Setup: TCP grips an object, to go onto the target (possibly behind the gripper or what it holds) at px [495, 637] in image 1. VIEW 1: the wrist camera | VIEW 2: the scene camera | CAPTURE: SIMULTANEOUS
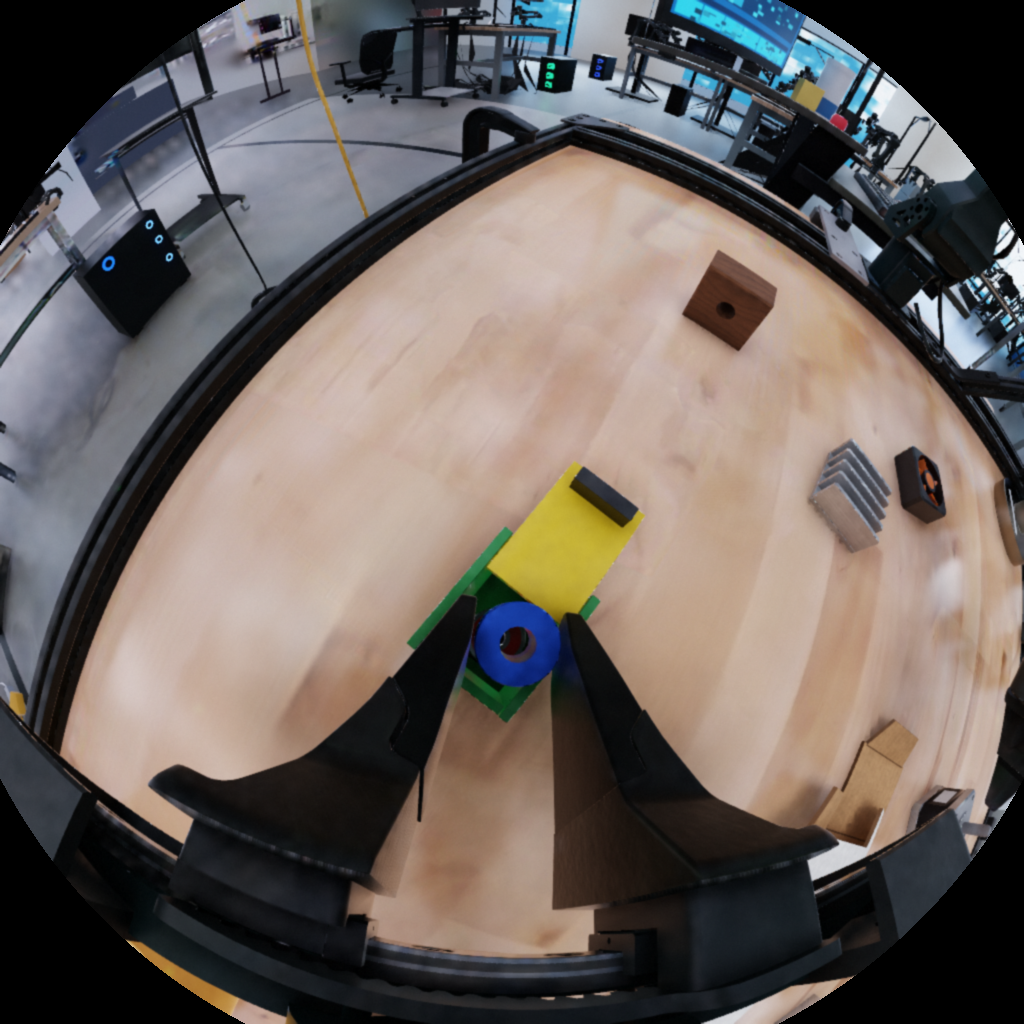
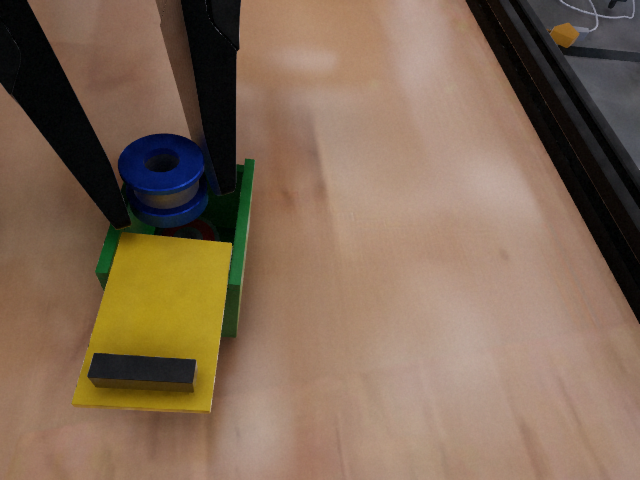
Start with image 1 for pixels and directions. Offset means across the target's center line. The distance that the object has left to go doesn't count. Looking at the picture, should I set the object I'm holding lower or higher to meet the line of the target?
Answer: higher

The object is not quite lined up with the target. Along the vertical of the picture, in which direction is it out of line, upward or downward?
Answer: Downward

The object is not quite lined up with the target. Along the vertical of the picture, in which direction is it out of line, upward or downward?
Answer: Downward

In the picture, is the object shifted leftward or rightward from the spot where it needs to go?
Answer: It's shifted rightward.

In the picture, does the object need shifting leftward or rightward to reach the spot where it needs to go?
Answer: It needs shifting leftward.

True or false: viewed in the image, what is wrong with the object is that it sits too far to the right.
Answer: True

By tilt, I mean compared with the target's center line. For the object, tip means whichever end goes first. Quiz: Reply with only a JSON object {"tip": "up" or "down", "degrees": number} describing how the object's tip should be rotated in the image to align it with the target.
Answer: {"tip": "down", "degrees": 5}
